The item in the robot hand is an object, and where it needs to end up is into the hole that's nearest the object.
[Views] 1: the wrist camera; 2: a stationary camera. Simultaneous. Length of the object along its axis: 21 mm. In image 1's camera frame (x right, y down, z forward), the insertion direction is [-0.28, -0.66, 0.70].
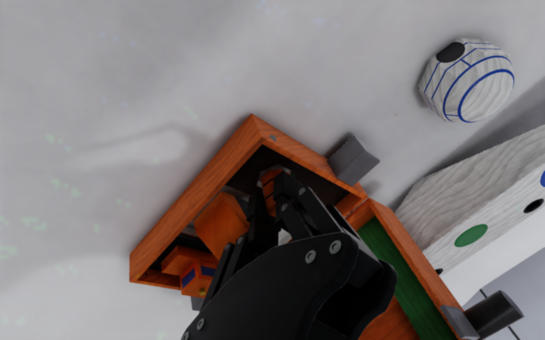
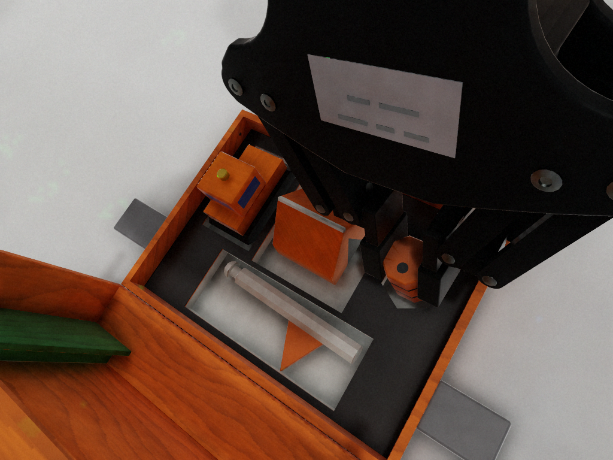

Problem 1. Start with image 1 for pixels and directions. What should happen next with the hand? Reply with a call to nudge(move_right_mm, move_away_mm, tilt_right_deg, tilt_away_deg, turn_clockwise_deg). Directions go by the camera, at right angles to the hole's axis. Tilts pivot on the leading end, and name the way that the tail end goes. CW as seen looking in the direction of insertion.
nudge(-0.6, 1.7, 7, -4, 0)
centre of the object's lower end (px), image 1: (274, 178)
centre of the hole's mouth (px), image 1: (273, 178)
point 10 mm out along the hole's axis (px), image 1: (279, 191)
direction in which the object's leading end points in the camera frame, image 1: [-0.18, -0.75, 0.64]
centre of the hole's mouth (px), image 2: (411, 282)
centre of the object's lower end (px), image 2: (416, 280)
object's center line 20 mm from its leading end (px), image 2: (407, 260)
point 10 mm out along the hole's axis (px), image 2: (410, 275)
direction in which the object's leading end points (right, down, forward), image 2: [0.36, 0.41, 0.84]
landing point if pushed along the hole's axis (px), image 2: (416, 281)
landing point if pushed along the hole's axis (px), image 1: (274, 176)
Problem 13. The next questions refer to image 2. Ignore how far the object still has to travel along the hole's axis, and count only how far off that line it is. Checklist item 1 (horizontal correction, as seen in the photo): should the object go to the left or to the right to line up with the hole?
Left
